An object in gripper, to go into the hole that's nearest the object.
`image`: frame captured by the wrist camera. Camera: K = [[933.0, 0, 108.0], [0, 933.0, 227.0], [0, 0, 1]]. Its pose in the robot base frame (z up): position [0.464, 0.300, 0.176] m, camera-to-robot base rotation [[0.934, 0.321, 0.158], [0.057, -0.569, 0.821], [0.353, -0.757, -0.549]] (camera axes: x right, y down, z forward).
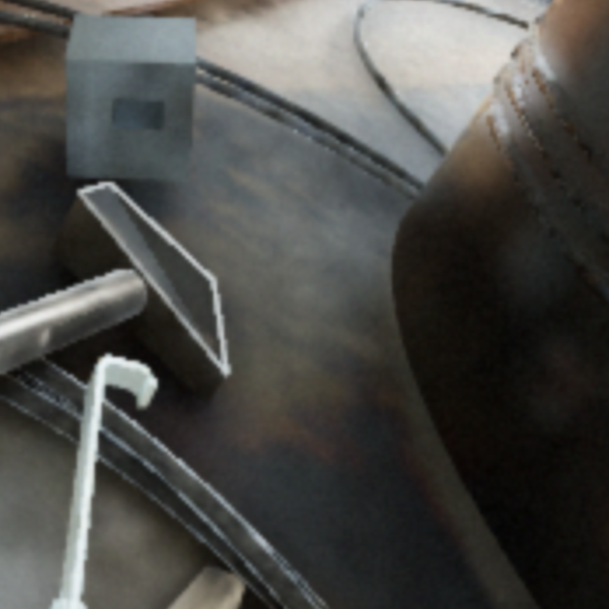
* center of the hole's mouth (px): (137, 114)
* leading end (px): (122, 369)
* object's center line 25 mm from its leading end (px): (115, 453)
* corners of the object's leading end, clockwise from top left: (104, 351), (152, 365), (140, 387), (93, 374)
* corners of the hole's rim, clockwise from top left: (111, 98), (163, 100), (162, 130), (111, 128)
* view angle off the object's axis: 47°
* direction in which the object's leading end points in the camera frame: [0.08, -0.62, 0.78]
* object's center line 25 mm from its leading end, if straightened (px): (117, 448)
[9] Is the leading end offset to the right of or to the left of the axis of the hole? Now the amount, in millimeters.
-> 1 mm right
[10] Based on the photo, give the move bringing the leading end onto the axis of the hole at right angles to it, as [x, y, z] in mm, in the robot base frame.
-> [0.0, 0.0, -1.9]
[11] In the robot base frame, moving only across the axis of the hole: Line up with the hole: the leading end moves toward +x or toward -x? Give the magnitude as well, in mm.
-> 0 mm
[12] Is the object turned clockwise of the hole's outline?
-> Yes.
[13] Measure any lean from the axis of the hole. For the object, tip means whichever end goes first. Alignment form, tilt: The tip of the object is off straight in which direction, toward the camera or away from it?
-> The tip is off straight by 4° toward the camera.
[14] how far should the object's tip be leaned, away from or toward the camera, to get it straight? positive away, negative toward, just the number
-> +4°
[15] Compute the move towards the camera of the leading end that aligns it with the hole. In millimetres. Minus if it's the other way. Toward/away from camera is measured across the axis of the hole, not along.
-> -2
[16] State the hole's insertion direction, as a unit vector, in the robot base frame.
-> [0.00, 1.00, 0.00]
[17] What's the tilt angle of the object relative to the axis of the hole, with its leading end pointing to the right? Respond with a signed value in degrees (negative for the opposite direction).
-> 1
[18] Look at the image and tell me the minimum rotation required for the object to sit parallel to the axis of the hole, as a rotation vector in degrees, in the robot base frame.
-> [-4, 0, 0]
